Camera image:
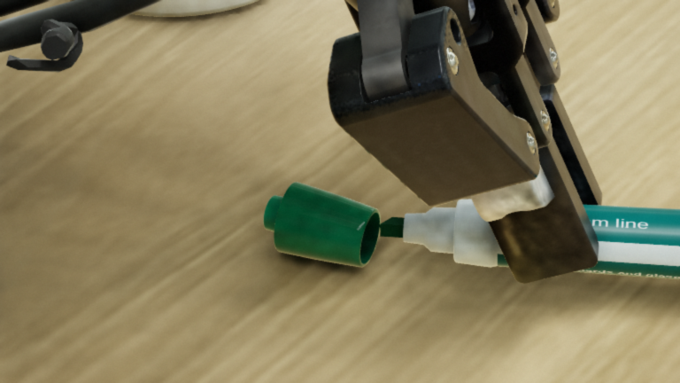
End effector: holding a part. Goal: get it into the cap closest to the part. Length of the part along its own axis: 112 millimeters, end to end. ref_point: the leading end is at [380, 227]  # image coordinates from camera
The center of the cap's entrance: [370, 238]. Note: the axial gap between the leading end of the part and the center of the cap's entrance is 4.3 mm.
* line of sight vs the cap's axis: 74 deg
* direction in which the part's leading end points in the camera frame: [-0.99, -0.06, 0.12]
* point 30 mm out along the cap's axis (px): [480, 267]
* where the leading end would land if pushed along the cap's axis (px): [364, 223]
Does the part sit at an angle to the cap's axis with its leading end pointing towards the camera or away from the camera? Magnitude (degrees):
10 deg towards
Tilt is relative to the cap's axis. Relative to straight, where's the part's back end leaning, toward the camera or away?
It's leaning away from the camera.
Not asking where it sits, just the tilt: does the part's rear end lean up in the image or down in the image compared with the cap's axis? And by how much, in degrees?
11 deg up
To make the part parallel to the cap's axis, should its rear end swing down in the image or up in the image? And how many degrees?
11 deg down
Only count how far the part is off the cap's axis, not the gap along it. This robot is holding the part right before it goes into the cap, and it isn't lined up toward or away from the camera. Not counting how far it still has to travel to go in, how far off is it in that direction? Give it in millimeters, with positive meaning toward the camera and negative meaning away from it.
+7.9 mm
